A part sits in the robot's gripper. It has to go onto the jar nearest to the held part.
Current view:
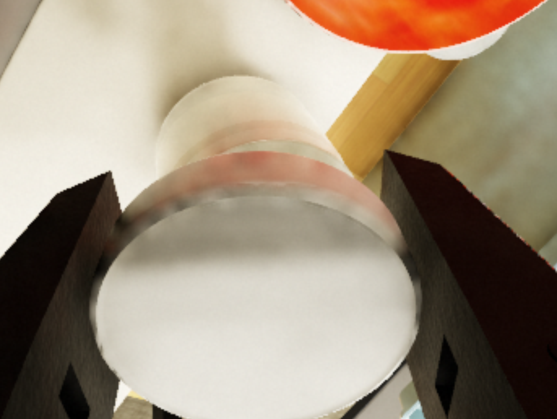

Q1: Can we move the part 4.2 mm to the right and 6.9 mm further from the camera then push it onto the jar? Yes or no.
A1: No. Tilt the part's back end 10° to the right, pivoting on its leading end. Then make that move, and push it straight on.
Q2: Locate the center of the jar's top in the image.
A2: x=266, y=232
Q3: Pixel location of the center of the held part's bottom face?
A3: x=255, y=280
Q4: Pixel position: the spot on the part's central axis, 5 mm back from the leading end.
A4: x=256, y=306
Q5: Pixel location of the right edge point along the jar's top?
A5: x=363, y=198
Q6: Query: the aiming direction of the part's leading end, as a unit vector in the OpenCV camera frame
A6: [-0.02, -0.44, 0.90]
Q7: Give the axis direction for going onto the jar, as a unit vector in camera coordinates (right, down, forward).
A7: [-0.20, -0.42, 0.89]
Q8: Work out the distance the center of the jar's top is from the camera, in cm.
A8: 9.5 cm
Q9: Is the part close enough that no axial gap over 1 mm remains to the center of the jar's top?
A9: No
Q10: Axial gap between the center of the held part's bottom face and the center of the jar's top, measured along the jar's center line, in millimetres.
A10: 18.1 mm
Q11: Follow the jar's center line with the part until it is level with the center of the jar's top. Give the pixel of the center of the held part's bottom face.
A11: x=235, y=210
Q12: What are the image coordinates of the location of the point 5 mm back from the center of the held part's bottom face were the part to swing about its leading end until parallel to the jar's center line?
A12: x=262, y=305
